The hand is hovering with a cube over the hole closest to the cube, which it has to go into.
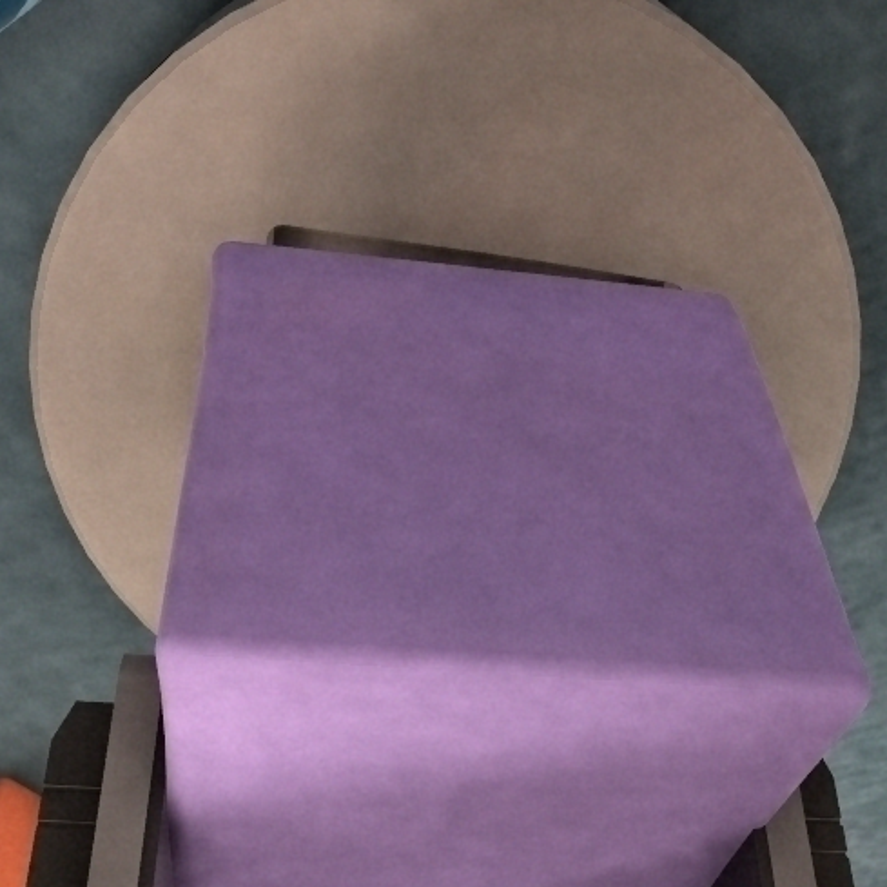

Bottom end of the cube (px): (445, 465)
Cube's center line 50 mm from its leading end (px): (460, 721)
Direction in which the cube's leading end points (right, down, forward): [-0.03, -0.80, 0.60]
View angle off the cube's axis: 40 degrees
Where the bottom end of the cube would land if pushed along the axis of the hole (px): (440, 381)

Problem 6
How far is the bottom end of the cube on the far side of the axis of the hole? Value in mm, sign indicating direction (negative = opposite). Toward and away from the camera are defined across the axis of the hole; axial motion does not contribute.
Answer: -13.2

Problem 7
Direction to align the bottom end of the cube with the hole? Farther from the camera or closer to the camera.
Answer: Farther

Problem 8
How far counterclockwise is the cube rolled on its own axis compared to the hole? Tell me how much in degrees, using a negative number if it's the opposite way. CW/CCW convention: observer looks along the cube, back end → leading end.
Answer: 1

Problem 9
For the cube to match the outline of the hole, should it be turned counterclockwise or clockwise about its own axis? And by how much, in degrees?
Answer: Clockwise, 1 degree

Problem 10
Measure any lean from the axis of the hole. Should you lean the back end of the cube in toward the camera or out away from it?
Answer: toward

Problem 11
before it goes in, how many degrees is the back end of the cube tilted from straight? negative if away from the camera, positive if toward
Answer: -12°
